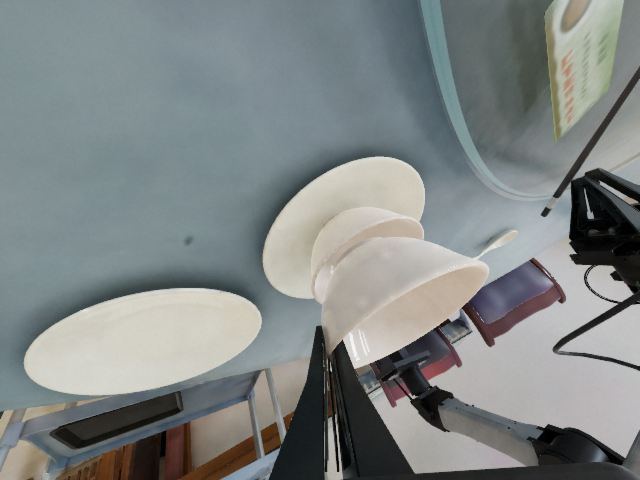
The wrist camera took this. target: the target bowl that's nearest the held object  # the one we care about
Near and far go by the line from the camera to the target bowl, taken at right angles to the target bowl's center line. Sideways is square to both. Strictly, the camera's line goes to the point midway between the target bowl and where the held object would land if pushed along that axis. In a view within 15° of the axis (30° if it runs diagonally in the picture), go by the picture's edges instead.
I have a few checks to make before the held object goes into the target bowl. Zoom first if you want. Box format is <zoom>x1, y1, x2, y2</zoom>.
<zoom>200, 50, 510, 360</zoom>
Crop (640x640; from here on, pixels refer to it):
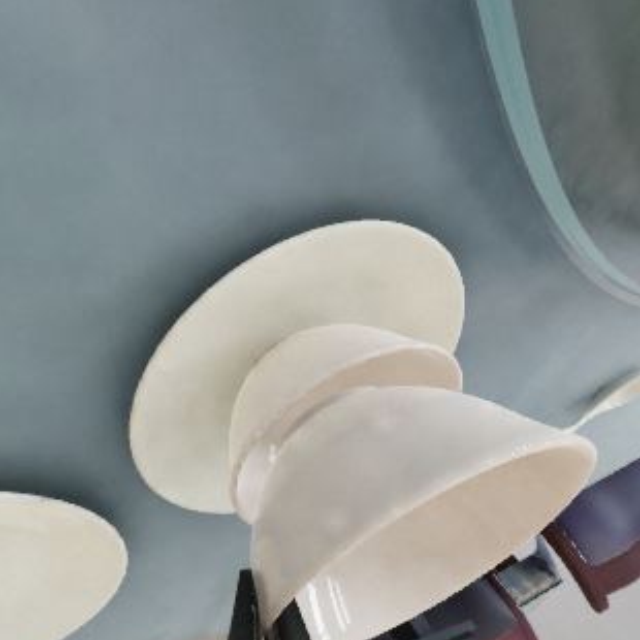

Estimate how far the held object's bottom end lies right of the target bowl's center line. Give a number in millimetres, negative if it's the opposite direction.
-1.9

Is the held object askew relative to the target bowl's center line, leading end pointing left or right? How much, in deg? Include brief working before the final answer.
Leading end at (334, 436)
50 mm back along its center line: (417, 555)
If it were straight, that would be at (420, 554)
The difference has a component of 3.5 px left
At about 3.31 px/mm, that's 3.5 / 3.31 = 1.1 mm
Its back end leans asin(1.1 / 50) = 1° that way, so its leading end points right
Final answer: right, 1 degree

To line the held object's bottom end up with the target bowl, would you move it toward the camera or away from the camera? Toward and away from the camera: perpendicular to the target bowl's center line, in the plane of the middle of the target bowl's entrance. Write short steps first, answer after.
Leading end at (334, 436), target bowl at (351, 451)
Gap along the axis ≈ 5.0 mm
Pushed straight in, it lands at (327, 427)
Its miss has a component of 32.9 px toward the camera
Scale that way ≈ 1.21 px/mm
Offset = 32.9 / 1.21 = 27.2 mm
Final answer: away

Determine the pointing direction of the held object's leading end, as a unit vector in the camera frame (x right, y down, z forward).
[-0.38, -0.66, 0.65]
